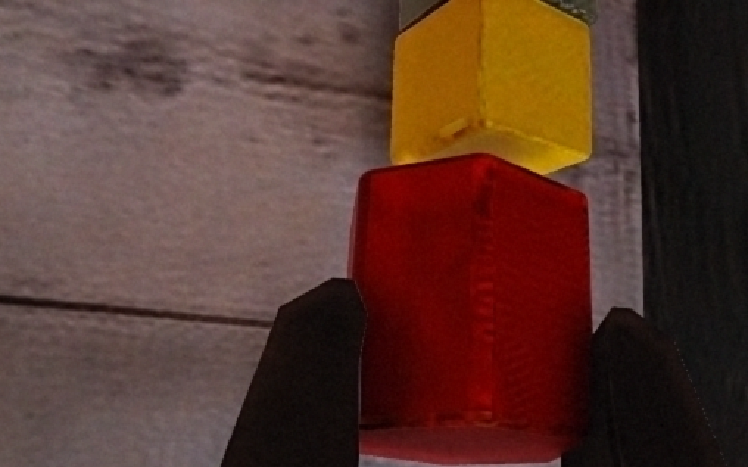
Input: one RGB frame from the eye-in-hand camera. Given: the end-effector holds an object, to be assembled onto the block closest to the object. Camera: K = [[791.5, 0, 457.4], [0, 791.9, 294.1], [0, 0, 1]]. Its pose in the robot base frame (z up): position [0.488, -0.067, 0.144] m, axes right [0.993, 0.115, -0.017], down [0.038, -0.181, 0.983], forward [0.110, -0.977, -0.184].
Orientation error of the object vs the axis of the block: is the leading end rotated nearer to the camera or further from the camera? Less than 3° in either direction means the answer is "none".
Further

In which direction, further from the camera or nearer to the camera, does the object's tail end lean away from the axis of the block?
Nearer

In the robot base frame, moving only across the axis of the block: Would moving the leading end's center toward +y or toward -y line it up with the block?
-y

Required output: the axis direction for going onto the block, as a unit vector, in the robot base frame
[0.00, 0.00, -1.00]

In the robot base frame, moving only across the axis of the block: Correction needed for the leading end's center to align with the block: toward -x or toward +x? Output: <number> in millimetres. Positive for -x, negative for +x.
-6.7

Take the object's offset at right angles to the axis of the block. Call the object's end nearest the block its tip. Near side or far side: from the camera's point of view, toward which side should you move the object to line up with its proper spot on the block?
Far side

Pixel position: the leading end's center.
(465,210)

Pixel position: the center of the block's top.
(488,164)

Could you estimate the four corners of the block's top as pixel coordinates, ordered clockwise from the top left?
(389,167), (479,124), (592,160), (496,195)

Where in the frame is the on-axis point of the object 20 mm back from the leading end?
(462,320)

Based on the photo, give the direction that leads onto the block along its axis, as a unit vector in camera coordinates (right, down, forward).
[0.02, -0.98, 0.18]

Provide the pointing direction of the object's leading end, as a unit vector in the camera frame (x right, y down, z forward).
[0.02, -0.94, 0.34]

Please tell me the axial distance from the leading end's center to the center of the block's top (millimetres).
15.0 mm

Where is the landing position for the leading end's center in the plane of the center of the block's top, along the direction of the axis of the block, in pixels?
(466,128)

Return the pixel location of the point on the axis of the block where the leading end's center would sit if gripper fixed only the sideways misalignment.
(488,237)
